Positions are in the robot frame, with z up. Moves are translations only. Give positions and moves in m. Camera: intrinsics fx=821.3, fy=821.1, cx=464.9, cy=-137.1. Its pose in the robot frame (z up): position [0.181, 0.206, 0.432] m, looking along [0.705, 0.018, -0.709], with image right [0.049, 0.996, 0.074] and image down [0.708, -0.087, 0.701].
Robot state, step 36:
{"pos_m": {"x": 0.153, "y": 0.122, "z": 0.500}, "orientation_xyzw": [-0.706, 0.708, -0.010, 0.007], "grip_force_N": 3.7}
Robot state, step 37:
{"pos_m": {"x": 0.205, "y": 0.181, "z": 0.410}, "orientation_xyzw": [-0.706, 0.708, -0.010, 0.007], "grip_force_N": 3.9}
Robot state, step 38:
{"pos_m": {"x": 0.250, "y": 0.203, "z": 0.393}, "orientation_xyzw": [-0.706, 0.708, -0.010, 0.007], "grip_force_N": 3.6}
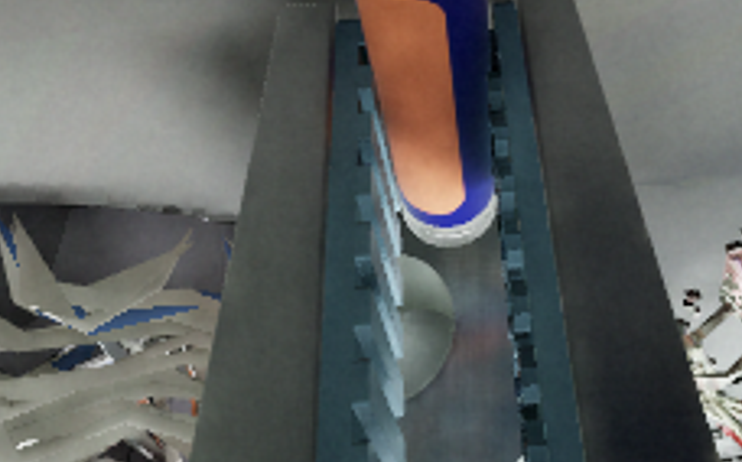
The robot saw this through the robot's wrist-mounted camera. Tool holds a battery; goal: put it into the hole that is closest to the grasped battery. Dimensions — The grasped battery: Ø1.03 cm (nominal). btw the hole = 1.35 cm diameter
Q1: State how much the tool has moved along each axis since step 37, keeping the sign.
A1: {"x": 0.045, "y": 0.022, "z": -0.017}

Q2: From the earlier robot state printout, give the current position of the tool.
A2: {"x": 0.250, "y": 0.203, "z": 0.393}
